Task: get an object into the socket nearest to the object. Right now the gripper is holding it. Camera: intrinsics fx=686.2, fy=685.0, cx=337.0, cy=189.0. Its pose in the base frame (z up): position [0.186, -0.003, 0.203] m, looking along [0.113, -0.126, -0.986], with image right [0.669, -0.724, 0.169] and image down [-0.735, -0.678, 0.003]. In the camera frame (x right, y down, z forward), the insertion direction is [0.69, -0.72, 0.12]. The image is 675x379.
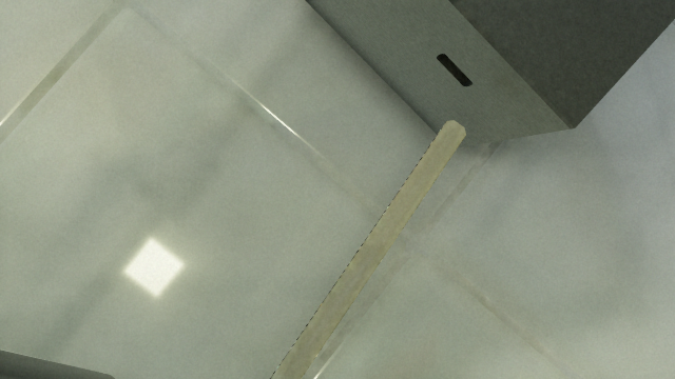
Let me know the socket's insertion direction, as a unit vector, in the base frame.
[1.00, -0.02, 0.00]
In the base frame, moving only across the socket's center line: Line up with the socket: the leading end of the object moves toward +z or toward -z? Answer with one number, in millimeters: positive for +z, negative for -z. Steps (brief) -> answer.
Move to the right ≈ -9.4 mm, along [-0.02, -0.99, 0.16]
Move further from the camera ≈ 0.9 mm, along [0.00, -0.16, -0.99]
z: -9.4 × 0.16 + 0.9 × -0.99 = -2.4 mm
Answer: -2.4
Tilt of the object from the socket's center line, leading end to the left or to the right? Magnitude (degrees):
Left, 8°
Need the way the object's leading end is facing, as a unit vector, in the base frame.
[0.99, 0.12, -0.04]
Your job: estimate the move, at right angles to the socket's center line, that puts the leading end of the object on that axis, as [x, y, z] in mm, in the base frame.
[0.2, 9.1, -2.4]
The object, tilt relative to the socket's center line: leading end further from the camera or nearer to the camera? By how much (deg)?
Further, 1°
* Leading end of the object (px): (458, 124)
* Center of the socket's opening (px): (454, 70)
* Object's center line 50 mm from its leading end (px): (335, 304)
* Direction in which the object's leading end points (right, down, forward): [0.57, -0.81, 0.14]
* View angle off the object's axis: 72°
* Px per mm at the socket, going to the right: 4.3
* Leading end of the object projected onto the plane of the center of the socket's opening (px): (484, 96)
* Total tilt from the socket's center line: 8°
